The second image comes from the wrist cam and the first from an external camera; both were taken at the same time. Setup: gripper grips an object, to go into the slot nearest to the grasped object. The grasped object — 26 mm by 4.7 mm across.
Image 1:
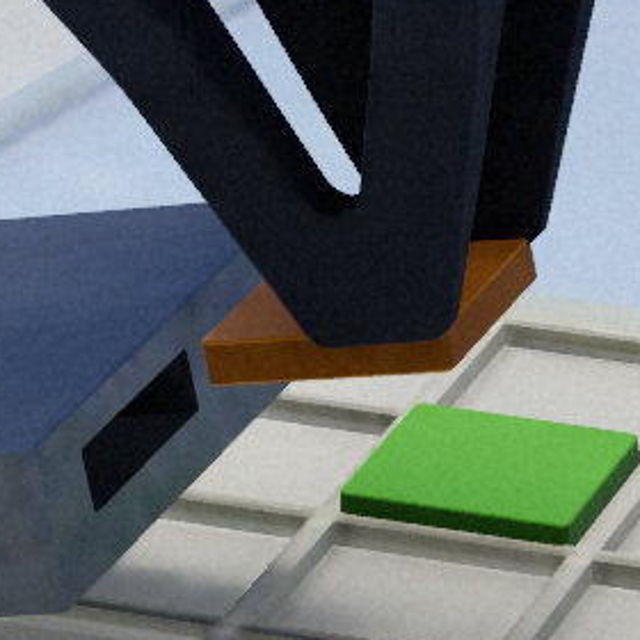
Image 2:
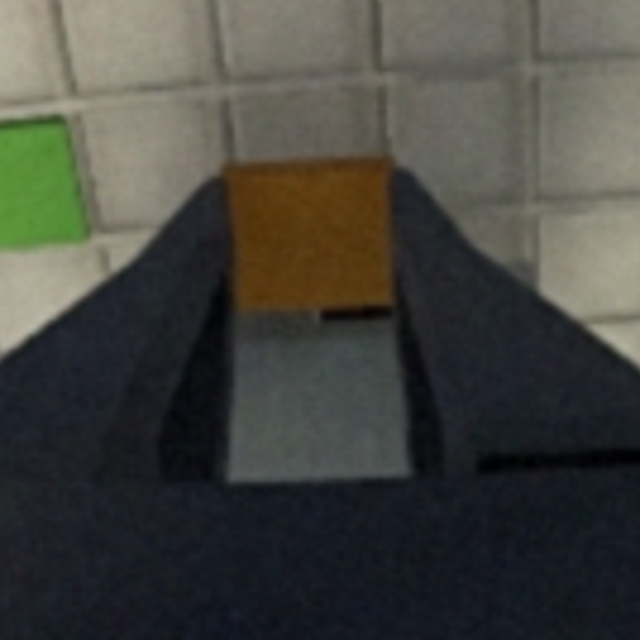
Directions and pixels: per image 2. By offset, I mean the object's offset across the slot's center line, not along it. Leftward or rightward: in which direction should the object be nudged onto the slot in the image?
Rightward
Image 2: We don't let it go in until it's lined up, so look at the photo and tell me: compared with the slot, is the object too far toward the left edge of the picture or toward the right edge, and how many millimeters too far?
Toward the left edge, 13 mm
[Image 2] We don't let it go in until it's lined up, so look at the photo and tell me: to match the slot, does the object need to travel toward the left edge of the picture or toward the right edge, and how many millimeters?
Toward the right edge, 13 mm
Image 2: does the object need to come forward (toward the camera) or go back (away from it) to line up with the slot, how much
back, 6 mm
